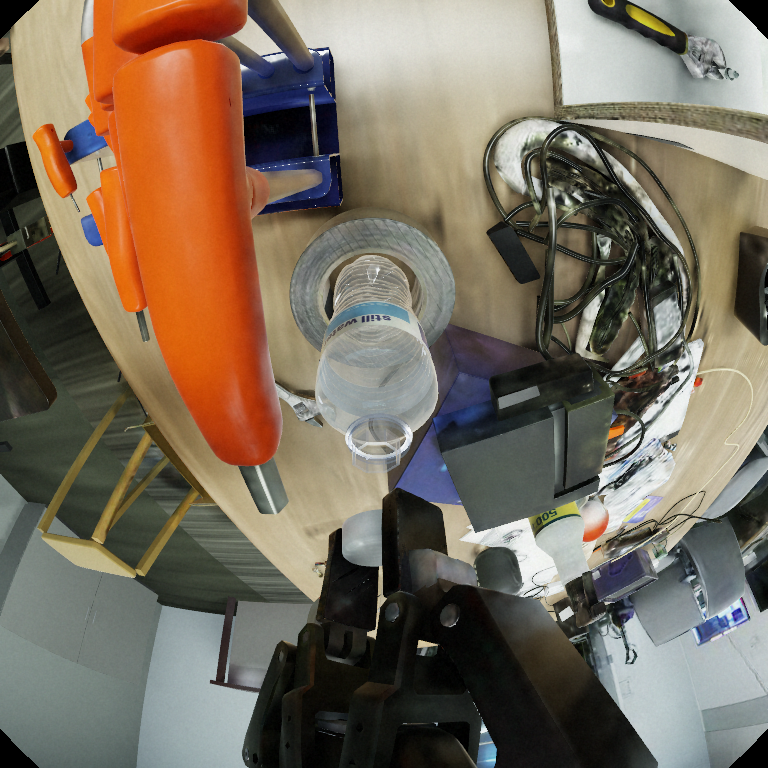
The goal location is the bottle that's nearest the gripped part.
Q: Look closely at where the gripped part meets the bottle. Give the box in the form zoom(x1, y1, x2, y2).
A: zoom(310, 420, 470, 580)
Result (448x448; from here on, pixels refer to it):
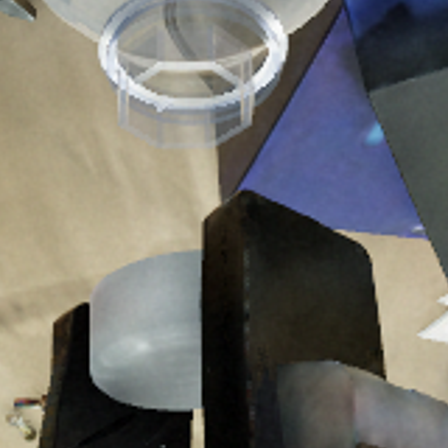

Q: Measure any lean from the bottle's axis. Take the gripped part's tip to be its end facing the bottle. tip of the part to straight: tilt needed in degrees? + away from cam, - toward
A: +2°

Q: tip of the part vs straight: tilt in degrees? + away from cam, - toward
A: -2°

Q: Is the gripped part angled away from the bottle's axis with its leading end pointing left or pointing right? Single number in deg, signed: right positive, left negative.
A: -4

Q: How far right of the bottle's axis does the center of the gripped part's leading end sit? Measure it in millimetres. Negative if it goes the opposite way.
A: 0.2

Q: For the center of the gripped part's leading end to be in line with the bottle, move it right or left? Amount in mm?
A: 0.2 mm left

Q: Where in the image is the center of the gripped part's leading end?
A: [192, 299]

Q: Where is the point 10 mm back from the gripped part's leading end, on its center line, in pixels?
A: [200, 368]

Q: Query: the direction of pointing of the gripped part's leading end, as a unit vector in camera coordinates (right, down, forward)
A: [-0.11, -0.65, 0.75]

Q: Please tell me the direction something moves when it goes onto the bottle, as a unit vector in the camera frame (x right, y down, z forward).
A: [-0.04, -0.62, 0.79]

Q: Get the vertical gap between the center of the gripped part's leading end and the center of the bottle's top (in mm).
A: 32.7

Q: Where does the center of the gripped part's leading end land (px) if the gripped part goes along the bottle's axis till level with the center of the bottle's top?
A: [186, 107]

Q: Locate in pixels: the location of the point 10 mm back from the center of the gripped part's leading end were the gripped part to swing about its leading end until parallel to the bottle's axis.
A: [194, 367]

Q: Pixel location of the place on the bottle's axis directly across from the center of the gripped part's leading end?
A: [190, 299]
